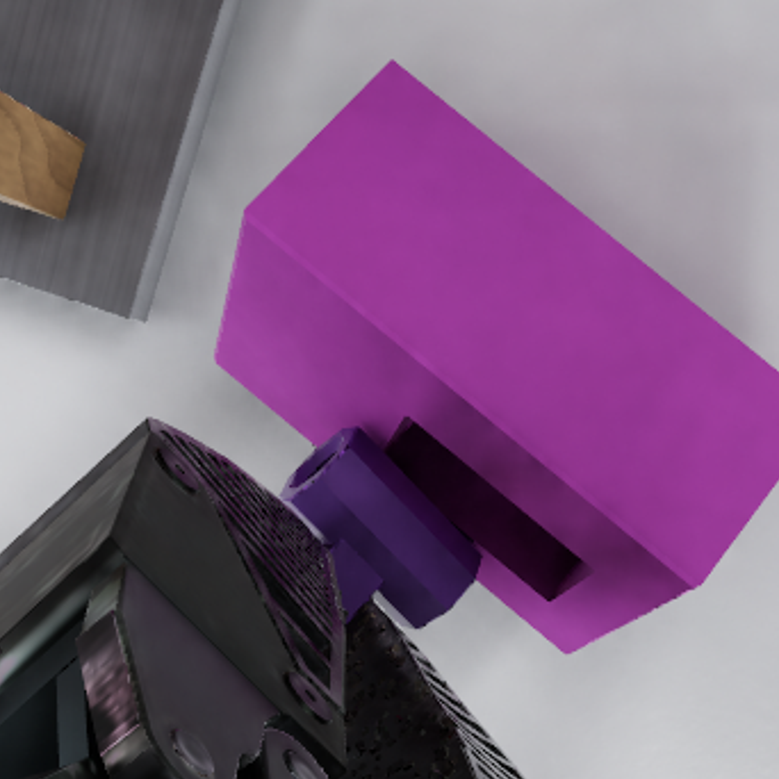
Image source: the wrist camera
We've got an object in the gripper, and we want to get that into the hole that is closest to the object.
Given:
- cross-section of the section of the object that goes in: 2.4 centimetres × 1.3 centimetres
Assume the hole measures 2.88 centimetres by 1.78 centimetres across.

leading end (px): [413, 492]
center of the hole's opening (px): [480, 512]
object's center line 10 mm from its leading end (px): [362, 548]
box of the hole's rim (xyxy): [377, 414, 595, 602]
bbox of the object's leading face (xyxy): [339, 424, 488, 557]
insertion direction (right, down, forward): [0.63, -0.72, 0.30]
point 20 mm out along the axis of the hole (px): [381, 633]
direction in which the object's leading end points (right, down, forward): [0.66, -0.72, 0.20]
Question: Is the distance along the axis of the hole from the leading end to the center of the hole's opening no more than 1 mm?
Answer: yes
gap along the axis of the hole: 0.8 mm
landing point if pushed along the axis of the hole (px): [417, 487]
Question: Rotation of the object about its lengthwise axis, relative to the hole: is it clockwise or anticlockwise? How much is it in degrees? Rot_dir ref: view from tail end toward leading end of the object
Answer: clockwise, 18 degrees
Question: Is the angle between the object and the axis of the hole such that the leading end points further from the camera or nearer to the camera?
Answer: nearer
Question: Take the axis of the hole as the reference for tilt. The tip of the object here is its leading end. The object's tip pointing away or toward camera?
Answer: toward
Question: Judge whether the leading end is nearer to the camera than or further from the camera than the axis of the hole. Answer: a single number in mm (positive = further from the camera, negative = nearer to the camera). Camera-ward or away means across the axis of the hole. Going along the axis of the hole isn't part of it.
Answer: +7.3
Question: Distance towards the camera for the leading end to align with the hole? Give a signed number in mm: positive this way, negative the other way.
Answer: +7.3
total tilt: 6 degrees
